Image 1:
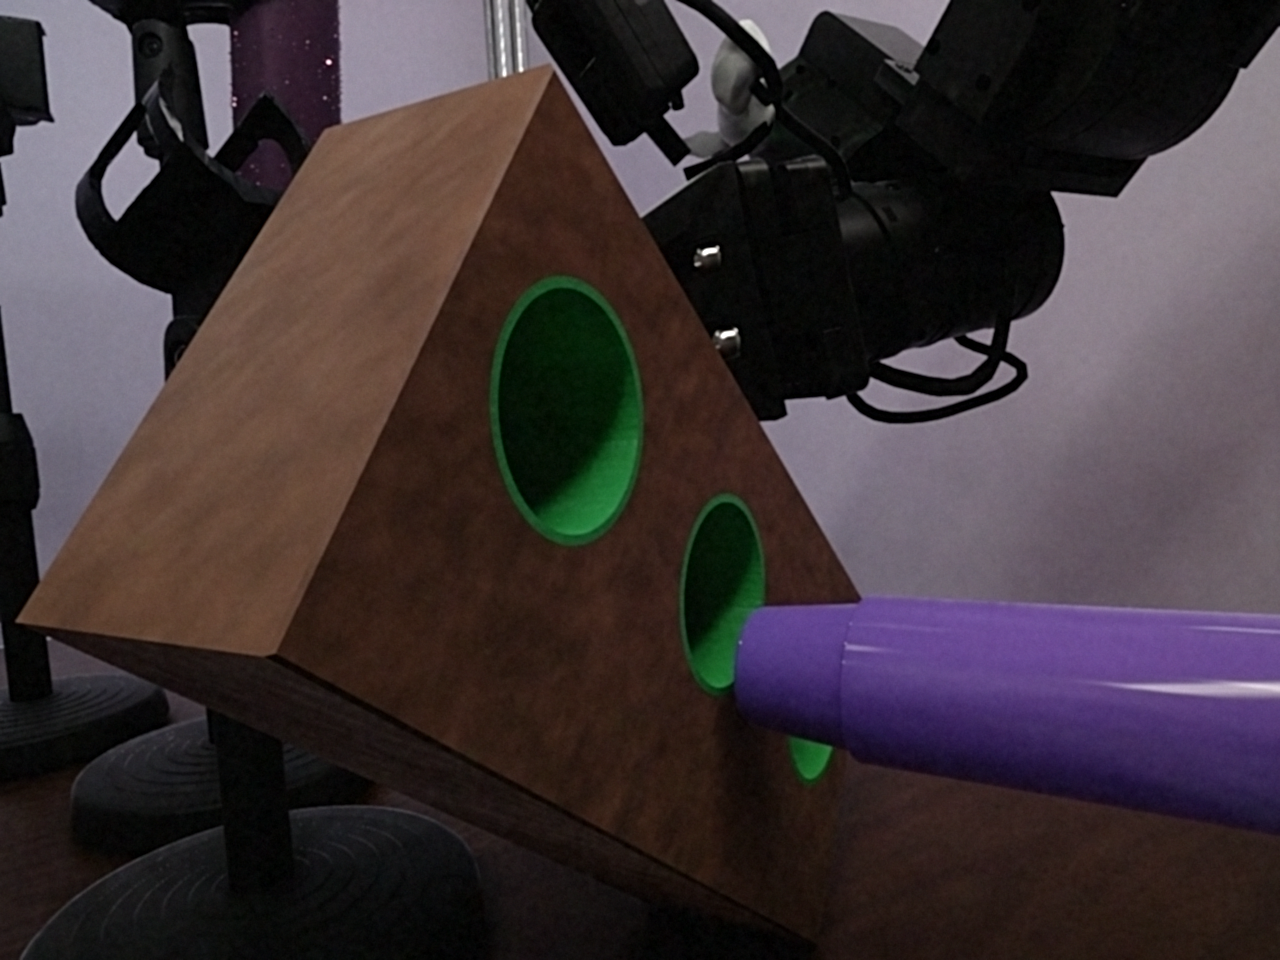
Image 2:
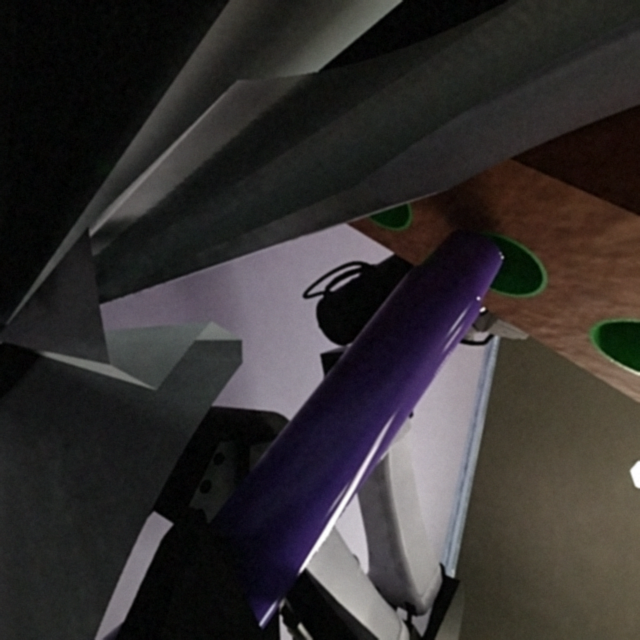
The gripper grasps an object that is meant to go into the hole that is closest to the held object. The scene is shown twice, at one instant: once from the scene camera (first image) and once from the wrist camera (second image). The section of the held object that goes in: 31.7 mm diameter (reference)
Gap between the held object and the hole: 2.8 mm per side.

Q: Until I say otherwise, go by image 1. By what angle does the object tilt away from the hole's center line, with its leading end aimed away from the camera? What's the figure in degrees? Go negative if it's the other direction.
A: 1
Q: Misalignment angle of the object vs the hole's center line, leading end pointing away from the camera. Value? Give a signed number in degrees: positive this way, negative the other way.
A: 1
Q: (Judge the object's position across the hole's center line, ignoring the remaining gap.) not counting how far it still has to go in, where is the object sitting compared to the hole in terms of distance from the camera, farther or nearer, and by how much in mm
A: farther, 5.8 mm
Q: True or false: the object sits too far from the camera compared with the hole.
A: True
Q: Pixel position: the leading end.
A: (756, 666)
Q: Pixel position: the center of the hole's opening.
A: (726, 593)
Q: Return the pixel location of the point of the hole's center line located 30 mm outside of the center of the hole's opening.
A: (872, 602)
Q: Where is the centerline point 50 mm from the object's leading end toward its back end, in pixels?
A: (1019, 694)
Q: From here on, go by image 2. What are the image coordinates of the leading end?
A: (474, 249)
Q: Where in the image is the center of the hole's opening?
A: (496, 266)
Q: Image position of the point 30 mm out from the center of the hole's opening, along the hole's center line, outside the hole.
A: (456, 318)
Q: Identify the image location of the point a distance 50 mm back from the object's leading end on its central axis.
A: (404, 344)
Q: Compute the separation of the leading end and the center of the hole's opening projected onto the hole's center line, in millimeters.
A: 5.1 mm
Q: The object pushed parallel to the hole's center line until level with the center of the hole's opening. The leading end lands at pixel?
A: (481, 240)
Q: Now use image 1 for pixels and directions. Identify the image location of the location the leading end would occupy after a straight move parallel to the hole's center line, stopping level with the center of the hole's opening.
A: (733, 663)
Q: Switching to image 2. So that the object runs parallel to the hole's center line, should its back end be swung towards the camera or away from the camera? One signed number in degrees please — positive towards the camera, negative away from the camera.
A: -1
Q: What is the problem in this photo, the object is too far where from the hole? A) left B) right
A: A
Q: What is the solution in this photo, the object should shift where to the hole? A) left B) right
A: B
